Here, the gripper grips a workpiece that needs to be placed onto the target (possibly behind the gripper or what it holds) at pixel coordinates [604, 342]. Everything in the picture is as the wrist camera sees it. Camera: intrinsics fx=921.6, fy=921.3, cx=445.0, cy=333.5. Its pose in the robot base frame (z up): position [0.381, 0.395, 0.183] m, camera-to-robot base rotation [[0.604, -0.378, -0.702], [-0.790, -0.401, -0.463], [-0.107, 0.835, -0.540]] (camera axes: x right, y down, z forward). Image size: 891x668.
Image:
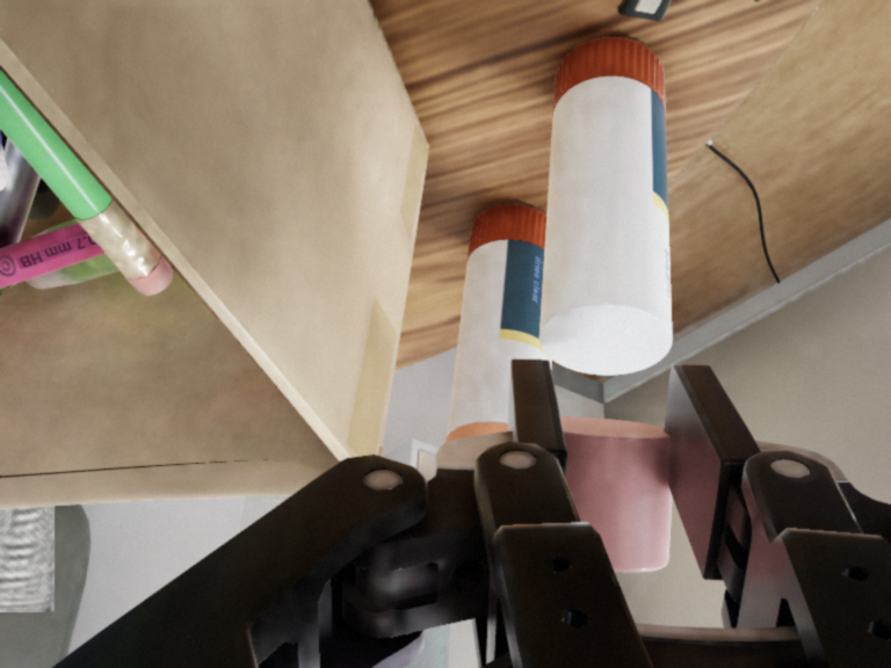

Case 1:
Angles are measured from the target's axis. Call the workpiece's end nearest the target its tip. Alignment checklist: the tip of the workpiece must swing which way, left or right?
left
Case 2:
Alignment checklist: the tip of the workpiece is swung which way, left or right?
right
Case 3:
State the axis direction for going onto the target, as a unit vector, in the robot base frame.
[0.00, 0.00, -1.00]
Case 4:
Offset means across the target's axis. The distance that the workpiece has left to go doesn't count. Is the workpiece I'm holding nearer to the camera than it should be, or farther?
It's nearer than it should be.
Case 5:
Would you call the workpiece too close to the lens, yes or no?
Yes
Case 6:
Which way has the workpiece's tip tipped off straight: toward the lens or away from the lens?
Toward the lens, by 35°.
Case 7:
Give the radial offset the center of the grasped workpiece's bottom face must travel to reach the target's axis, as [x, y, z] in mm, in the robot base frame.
[-1.8, -2.1, 0.0]
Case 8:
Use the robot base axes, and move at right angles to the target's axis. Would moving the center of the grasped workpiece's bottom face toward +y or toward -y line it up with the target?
-y
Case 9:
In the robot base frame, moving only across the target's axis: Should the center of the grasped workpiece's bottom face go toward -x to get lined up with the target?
yes
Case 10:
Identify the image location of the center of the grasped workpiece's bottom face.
[602, 426]
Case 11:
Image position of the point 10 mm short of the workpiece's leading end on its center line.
[598, 478]
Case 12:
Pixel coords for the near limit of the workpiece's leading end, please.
[599, 436]
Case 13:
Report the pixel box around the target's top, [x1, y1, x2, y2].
[539, 304, 672, 376]
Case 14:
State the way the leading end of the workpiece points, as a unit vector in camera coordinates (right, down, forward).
[0.06, -1.00, -0.04]
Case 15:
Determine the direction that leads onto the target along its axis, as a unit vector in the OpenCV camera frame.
[0.11, -0.83, 0.54]
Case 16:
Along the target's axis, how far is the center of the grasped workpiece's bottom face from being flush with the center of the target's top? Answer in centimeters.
2.1 cm
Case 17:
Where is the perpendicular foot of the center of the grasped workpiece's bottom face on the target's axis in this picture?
[603, 433]
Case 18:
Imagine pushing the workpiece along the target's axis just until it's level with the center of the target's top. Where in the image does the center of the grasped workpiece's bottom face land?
[603, 334]
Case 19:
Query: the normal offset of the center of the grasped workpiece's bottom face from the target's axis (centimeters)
0.3
